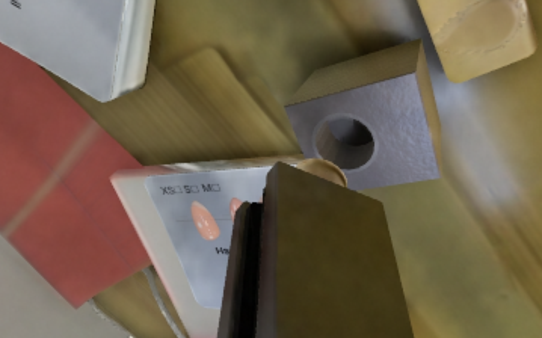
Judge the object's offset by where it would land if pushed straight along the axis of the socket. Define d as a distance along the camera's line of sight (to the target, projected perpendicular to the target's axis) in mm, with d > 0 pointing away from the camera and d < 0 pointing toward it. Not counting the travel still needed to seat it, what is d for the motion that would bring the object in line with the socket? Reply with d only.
1.9
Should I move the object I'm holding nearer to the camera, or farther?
I should move it farther.
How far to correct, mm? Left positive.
-1.7 mm
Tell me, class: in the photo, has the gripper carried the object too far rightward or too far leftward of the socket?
It has carried it too far leftward.
